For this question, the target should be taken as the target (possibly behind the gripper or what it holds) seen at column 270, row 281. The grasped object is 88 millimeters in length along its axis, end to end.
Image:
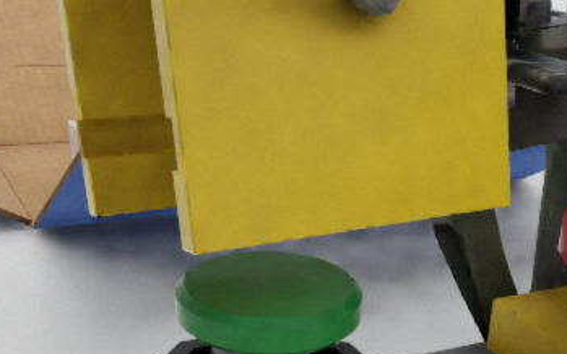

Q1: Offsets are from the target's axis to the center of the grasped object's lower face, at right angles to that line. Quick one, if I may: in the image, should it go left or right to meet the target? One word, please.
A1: left
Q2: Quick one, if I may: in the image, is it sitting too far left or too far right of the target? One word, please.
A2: right
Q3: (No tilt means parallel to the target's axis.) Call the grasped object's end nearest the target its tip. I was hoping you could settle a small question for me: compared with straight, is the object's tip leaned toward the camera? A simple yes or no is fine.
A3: Yes
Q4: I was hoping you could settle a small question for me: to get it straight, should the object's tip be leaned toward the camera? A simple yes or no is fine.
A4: No
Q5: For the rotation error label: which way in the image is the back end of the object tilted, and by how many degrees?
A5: Left, 7°
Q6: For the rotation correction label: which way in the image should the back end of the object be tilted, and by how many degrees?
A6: Right, 7°
